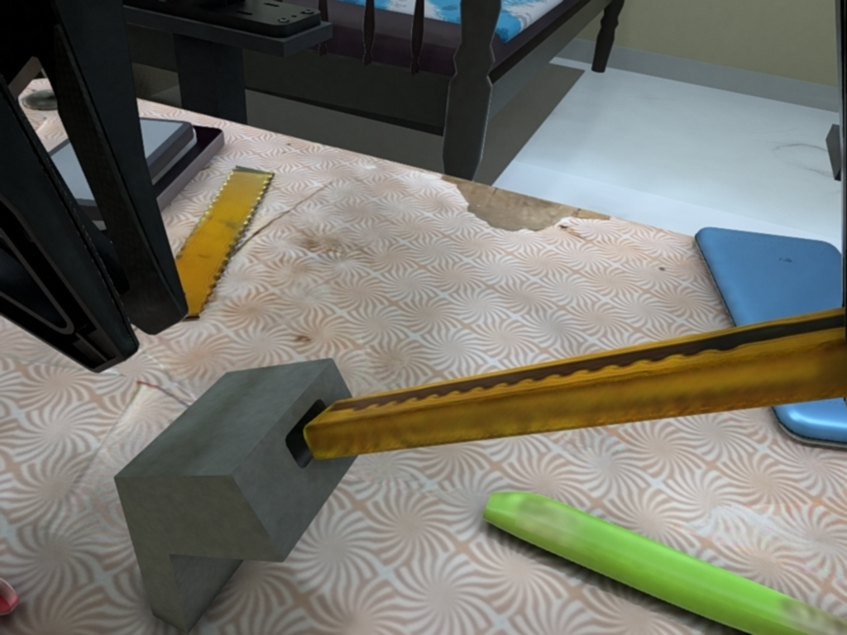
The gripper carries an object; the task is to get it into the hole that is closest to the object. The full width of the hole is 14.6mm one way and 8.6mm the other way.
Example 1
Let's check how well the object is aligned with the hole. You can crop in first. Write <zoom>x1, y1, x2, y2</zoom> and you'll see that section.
<zoom>230, 280, 560, 610</zoom>
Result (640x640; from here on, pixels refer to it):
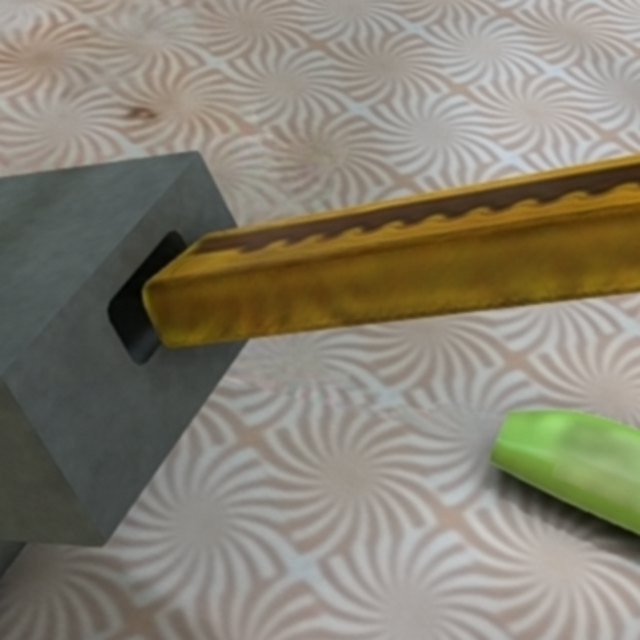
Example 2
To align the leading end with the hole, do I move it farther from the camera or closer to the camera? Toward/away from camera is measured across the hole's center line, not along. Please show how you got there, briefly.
Leading end at (185, 289), hole at (157, 296)
Gap along the axis ≈ 1.5 mm
Pushed straight in, it lands at (175, 290)
Its miss has a component of 17.6 px farther from the camera
Scale that way ≈ 6.14 px/mm
Offset = 17.6 / 6.14 = 2.9 mm
Answer: closer
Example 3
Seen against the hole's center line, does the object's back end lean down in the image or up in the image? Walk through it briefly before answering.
Leading end at (185, 289)
50 mm back along its center line: (587, 228)
If it were straight, that would be at (608, 262)
The difference has a component of 35.3 px up in the image
At about 11.32 px/mm, that's 35.3 / 11.32 = 3.1 mm
Its back end leans asin(3.1 / 50) = 4° that way, so its leading end points down in the image
Answer: up
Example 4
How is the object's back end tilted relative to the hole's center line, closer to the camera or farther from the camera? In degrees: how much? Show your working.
If it were straight, the object would be seen about 49° from end-on
It's seen about 45° from end-on
Its back end leans 49 - 45 = 4° closer to the camera, so its leading end points farther from the camera
Answer: closer, 4 degrees
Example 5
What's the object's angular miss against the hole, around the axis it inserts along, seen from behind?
10 degrees clockwise
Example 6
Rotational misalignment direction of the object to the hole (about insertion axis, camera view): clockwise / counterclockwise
clockwise
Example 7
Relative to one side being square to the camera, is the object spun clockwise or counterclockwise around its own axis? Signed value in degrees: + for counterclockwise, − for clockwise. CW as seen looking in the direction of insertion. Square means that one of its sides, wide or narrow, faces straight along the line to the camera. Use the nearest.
24
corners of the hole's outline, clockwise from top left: (175, 224), (207, 284), (139, 372), (102, 309)
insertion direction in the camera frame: [-0.84, 0.14, 0.53]
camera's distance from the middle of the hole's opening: 14.6 cm
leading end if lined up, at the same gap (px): (168, 295)
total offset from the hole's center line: 2.9 mm
